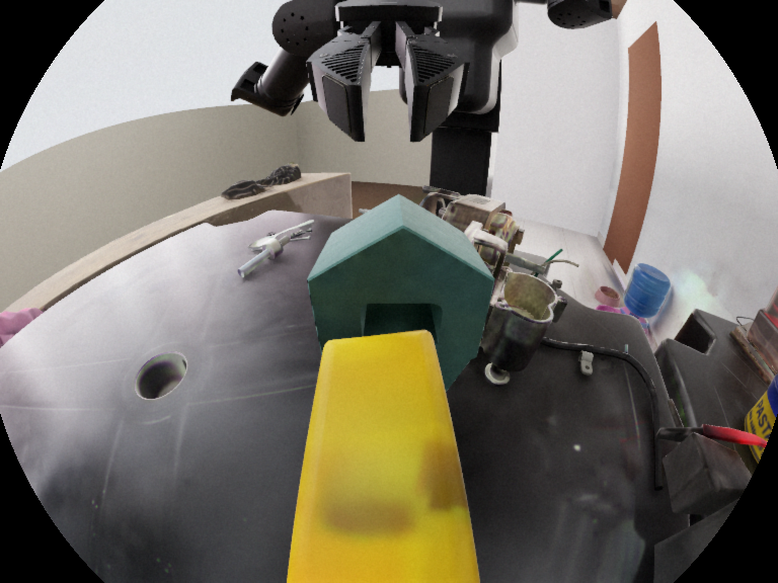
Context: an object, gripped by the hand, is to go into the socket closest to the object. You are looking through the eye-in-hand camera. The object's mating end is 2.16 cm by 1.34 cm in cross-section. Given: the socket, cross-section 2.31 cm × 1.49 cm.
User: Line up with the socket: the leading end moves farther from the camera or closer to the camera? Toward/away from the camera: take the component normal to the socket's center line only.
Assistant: farther
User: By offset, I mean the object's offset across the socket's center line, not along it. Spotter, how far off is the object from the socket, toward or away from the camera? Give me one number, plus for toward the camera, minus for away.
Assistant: +10 mm
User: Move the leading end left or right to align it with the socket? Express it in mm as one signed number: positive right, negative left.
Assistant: +5
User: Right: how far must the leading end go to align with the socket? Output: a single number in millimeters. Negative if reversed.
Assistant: +5
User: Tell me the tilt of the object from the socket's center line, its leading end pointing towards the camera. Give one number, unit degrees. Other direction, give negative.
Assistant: -0.8
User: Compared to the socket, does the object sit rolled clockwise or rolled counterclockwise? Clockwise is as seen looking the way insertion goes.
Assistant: counterclockwise
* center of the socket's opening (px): [401, 324]
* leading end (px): [381, 354]
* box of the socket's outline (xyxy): [359, 303, 443, 344]
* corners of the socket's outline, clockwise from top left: [359, 303], [443, 303], [438, 343], [362, 344]
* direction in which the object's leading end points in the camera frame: [0.00, -0.51, 0.86]
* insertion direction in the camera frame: [0.00, -0.52, 0.85]
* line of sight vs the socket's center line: 38.5 degrees
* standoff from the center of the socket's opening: 23 mm
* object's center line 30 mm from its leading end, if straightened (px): [376, 506]
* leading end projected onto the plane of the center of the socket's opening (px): [383, 293]
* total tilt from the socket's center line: 0.8 degrees
